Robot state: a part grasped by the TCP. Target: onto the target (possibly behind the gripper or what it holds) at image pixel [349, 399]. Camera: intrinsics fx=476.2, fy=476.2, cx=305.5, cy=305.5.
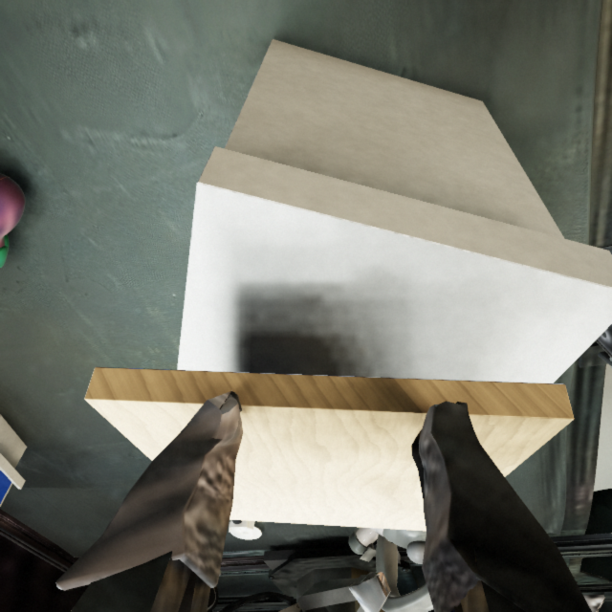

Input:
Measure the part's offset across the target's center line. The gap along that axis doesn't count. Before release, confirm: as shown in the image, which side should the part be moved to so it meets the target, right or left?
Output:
Right
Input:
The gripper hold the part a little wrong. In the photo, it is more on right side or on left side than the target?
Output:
Left side
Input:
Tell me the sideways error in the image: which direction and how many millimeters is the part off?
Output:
Left, 7 mm
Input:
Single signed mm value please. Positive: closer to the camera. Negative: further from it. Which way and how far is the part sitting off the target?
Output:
1
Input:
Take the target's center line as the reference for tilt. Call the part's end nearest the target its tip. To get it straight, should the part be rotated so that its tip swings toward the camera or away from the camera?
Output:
Away from the camera
